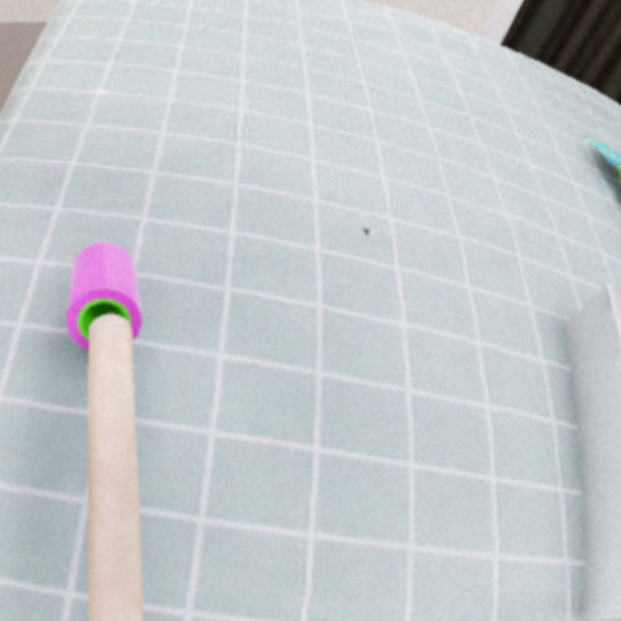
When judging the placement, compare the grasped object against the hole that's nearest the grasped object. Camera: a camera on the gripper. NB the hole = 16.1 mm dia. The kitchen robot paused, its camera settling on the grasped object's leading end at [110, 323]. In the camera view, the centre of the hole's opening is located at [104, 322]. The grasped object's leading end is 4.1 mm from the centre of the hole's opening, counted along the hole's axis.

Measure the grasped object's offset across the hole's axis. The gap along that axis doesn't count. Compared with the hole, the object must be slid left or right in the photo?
Left

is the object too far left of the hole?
no

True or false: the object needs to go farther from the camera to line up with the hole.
True

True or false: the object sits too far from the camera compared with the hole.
False

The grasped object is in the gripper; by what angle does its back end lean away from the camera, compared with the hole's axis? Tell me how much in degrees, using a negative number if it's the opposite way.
20

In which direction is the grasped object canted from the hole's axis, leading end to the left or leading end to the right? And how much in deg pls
0°

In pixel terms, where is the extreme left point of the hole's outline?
[82, 322]

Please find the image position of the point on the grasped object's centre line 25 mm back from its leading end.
[111, 380]

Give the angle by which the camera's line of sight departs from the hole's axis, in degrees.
29

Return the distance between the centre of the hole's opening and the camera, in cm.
21.0 cm

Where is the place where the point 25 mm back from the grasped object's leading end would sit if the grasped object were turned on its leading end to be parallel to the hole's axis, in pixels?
[111, 361]

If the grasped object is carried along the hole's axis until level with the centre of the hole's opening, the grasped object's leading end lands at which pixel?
[110, 317]

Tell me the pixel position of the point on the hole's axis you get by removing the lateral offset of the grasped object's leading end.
[104, 327]

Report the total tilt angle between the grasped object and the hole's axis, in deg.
20

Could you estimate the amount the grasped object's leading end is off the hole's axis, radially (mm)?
2.8
